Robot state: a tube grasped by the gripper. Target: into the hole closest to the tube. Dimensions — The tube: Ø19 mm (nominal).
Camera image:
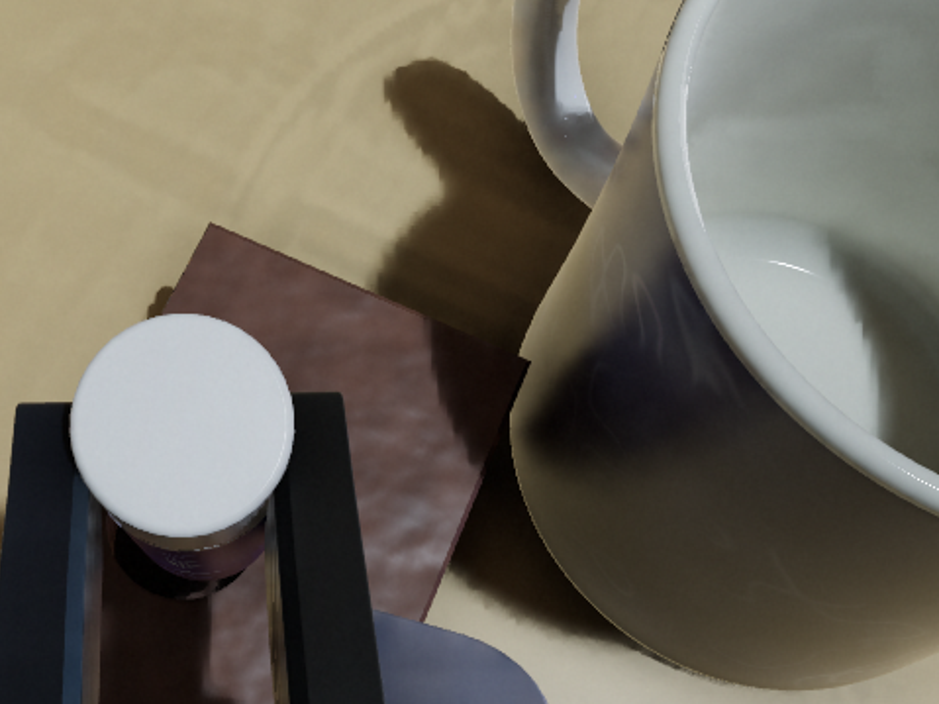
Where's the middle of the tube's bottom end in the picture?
[204, 503]
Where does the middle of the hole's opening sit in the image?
[184, 520]
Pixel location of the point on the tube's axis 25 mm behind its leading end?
[198, 480]
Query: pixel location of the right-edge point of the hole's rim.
[262, 520]
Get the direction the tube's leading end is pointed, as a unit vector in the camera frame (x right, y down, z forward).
[0.02, 0.29, 0.96]
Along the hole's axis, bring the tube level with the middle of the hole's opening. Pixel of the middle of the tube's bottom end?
[204, 514]
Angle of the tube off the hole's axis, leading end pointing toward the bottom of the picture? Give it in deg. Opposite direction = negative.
-9
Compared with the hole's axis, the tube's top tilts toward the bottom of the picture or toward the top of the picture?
down
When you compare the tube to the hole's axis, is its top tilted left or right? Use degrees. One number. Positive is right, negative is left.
-1
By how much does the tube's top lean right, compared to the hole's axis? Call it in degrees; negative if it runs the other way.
-1
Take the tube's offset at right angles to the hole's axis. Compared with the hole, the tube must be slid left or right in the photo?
Left
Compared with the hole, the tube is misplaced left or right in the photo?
Right
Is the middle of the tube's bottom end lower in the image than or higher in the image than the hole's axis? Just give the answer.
higher
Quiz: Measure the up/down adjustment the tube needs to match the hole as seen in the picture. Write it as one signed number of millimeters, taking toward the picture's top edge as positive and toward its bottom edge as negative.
-0.8 mm
